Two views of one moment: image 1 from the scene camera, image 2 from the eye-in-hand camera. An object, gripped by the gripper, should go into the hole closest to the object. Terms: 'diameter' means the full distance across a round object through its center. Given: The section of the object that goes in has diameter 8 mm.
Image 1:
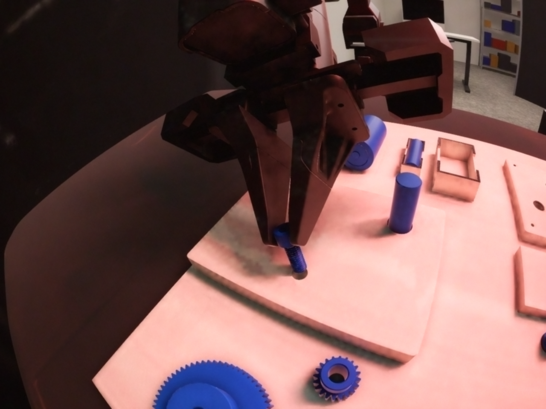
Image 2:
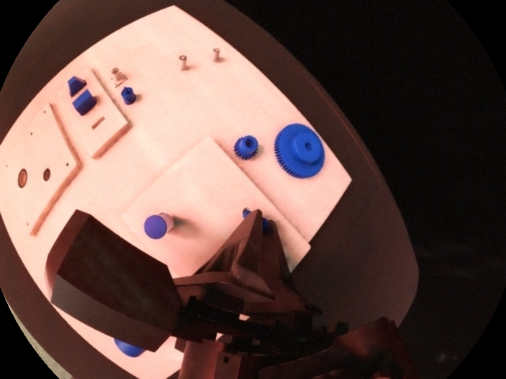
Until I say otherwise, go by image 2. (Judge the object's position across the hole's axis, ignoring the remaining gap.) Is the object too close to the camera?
Yes.
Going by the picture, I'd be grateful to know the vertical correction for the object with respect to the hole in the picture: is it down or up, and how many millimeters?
Up, 2 mm
